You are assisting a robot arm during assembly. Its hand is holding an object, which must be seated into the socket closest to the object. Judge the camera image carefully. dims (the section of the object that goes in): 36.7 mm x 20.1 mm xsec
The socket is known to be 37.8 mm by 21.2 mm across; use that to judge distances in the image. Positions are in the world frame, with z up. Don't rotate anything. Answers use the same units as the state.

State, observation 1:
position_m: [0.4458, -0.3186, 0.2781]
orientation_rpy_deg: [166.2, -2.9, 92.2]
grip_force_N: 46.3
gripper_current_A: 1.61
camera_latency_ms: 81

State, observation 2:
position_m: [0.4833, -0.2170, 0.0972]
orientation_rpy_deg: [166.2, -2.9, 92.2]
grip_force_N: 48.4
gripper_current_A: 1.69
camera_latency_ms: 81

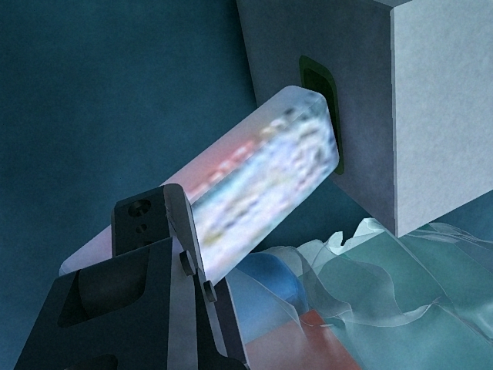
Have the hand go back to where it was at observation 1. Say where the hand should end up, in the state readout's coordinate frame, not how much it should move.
[0.4458, -0.3186, 0.2781]

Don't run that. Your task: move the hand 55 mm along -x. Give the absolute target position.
[0.4283, -0.2170, 0.0972]

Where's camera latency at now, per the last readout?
81 ms
